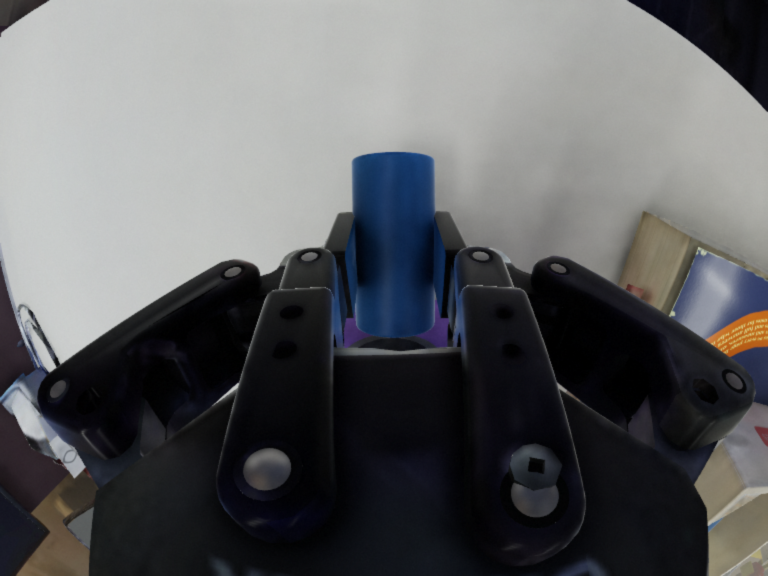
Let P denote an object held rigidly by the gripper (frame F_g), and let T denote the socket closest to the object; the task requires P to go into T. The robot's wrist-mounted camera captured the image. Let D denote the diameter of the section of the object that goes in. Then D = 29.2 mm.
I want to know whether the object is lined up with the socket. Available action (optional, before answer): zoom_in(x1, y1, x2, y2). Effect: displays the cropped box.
zoom_in(230, 100, 550, 420)
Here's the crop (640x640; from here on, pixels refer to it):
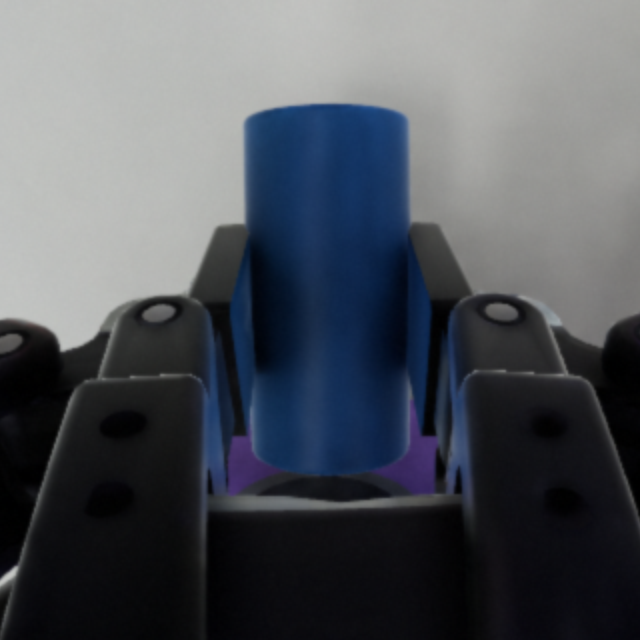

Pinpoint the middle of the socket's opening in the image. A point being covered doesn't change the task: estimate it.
[323, 520]

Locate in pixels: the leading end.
[330, 449]

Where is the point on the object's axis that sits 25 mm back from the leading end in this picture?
[329, 315]

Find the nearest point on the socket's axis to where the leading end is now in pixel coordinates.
[321, 469]

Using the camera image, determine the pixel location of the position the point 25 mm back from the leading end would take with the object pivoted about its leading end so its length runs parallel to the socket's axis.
[328, 321]

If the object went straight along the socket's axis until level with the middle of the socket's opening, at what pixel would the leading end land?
[331, 499]

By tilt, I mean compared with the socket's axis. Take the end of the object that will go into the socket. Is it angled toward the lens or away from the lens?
Toward the lens

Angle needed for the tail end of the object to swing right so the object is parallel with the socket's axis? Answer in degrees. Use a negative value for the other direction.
0

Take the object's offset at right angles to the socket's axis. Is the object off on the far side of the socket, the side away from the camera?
Yes

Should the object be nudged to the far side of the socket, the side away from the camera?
No
